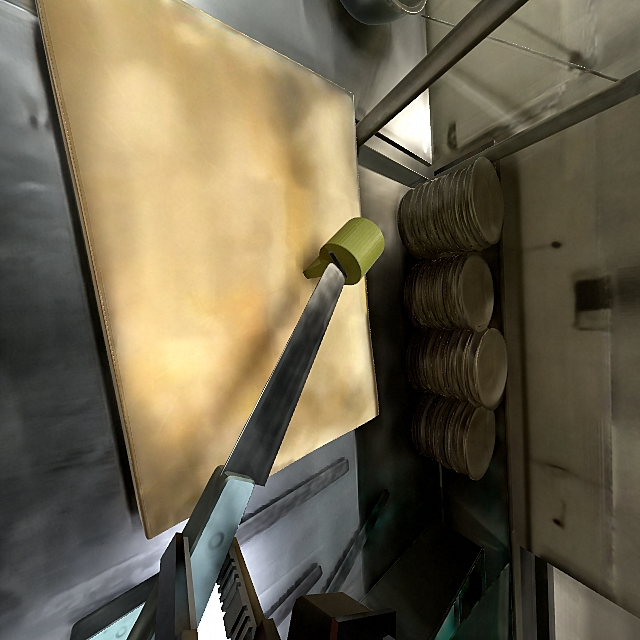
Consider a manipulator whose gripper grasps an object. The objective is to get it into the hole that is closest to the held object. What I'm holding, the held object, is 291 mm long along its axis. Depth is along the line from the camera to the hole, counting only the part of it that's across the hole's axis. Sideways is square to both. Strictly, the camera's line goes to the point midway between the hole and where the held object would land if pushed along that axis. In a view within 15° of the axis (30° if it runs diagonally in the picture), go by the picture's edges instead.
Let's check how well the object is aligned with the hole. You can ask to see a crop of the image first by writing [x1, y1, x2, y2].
[250, 230, 410, 390]
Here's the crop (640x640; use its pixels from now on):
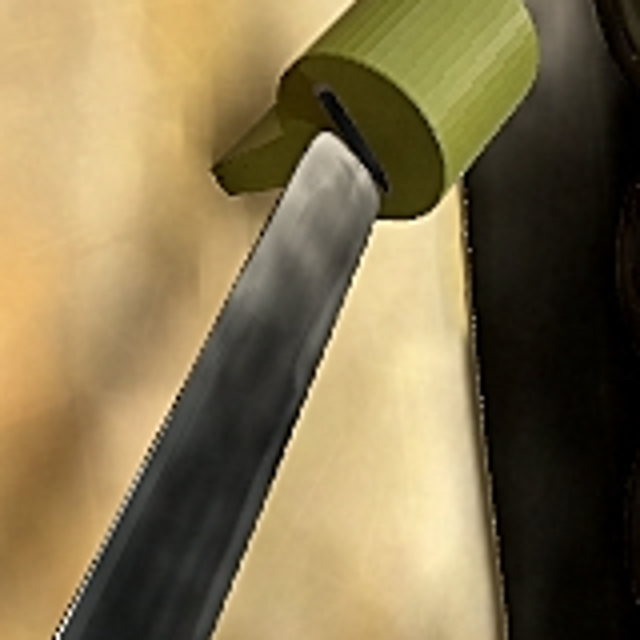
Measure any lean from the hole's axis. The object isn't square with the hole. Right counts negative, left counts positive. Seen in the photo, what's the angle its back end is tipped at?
-14.0°
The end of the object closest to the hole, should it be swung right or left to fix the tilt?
It should be swung right.
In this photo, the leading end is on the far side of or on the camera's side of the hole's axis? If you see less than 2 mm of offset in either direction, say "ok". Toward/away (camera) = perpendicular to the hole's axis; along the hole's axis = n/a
Camera's side
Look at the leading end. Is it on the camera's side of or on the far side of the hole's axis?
Camera's side
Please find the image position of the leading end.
(353, 157)
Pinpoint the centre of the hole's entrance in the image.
(357, 144)
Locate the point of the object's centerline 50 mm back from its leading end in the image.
(272, 338)
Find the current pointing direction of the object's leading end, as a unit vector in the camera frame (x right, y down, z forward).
[0.36, -0.83, 0.43]
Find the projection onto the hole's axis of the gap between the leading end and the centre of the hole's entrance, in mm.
9.9 mm
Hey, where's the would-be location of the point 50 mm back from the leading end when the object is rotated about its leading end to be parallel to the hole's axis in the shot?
(220, 307)
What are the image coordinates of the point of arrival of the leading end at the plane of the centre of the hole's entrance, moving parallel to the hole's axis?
(376, 131)
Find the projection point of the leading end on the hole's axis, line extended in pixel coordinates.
(334, 169)
